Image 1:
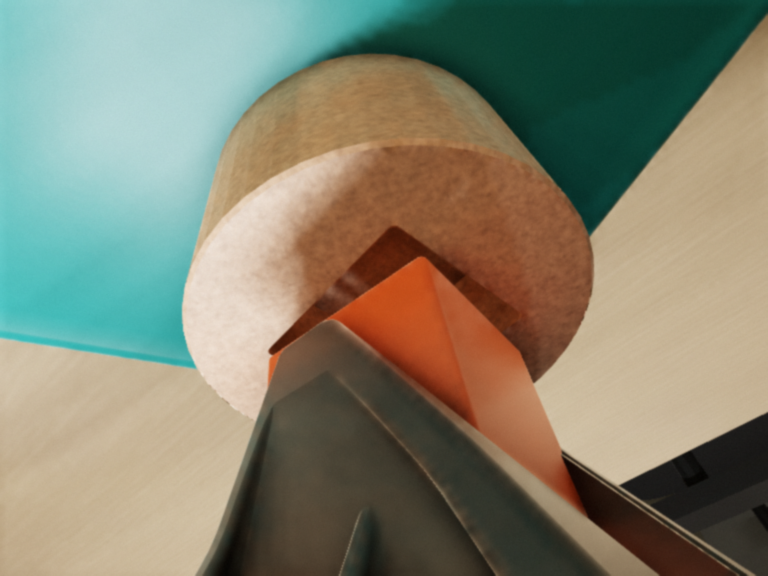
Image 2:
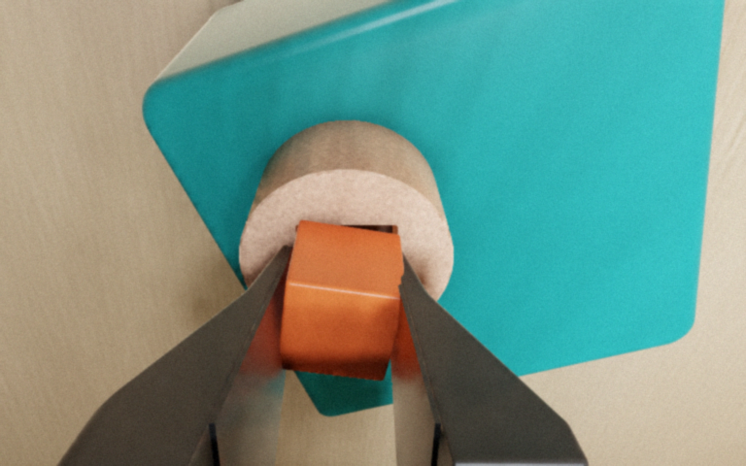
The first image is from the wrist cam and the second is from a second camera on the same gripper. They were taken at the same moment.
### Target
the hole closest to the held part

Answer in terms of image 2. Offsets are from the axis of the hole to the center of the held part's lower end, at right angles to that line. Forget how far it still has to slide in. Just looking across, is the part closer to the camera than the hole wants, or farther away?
closer
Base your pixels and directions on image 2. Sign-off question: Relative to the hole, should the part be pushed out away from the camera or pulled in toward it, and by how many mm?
Out away from the camera, 1 mm
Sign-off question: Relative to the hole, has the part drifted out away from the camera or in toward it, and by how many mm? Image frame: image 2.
In toward the camera, 1 mm
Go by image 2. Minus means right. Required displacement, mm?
-1 mm
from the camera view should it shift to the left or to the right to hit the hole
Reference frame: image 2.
to the right
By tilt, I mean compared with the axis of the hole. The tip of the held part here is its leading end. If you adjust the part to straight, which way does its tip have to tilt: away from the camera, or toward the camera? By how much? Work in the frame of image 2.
Toward the camera, 2.1 degrees
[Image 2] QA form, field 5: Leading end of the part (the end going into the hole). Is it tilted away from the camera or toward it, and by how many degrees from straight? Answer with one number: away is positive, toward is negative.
2.1°
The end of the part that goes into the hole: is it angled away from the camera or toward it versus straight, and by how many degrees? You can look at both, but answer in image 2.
Away from the camera, 2.1°
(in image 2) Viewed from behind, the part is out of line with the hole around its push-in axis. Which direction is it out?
Clockwise
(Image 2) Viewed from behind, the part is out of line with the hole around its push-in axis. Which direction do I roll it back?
Counterclockwise
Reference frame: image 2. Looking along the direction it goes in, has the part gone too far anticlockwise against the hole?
No
